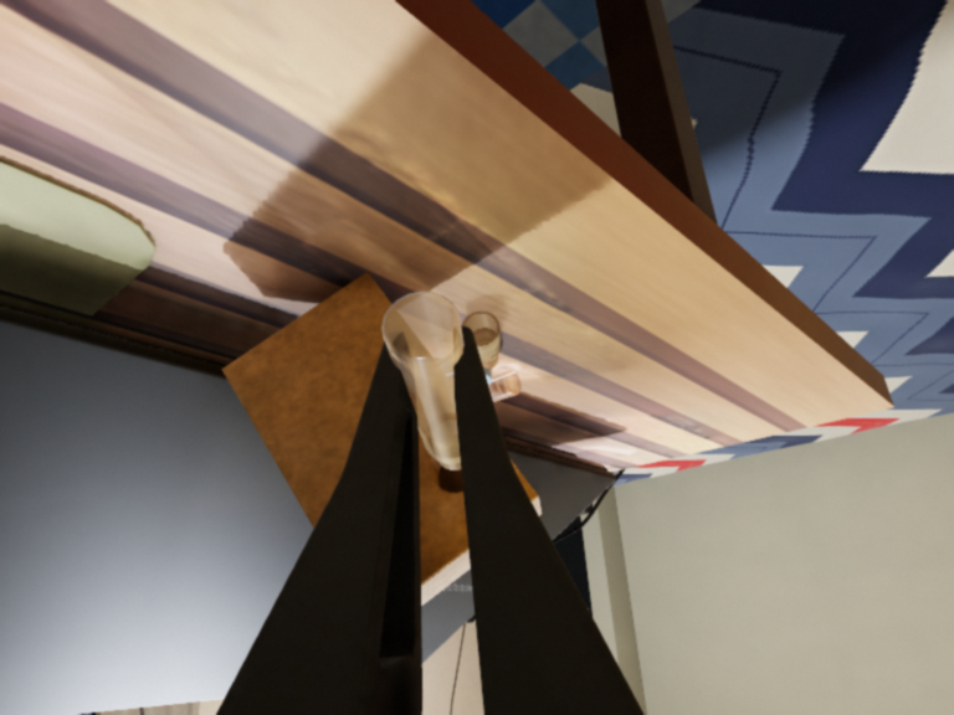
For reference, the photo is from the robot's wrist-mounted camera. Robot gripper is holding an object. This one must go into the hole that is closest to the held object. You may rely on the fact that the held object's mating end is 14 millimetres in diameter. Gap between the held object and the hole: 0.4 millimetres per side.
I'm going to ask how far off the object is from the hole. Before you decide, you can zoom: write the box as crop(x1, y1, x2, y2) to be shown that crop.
crop(350, 360, 530, 540)
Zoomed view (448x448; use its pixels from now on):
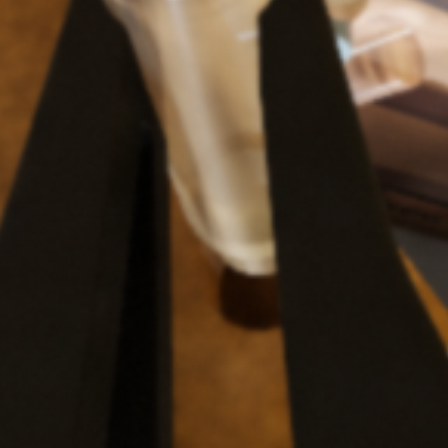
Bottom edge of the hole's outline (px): (262, 331)
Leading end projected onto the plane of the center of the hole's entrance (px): (263, 233)
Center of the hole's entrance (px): (263, 262)
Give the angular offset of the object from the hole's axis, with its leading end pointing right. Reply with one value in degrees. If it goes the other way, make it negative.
-4
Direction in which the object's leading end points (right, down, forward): [0.05, 0.47, 0.88]
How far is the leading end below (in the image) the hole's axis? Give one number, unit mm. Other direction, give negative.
-3.3
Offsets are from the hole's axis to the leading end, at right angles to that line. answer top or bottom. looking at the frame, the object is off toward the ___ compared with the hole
top
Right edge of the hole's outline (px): (330, 260)
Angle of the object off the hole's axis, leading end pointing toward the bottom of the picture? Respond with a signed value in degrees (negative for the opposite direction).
5
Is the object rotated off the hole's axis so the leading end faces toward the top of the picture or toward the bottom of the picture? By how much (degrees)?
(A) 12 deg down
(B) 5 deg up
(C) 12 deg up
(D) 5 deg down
D
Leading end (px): (261, 228)
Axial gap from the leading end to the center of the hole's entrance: 2.0 mm
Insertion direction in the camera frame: [0.12, 0.39, 0.91]
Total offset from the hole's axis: 3.3 mm
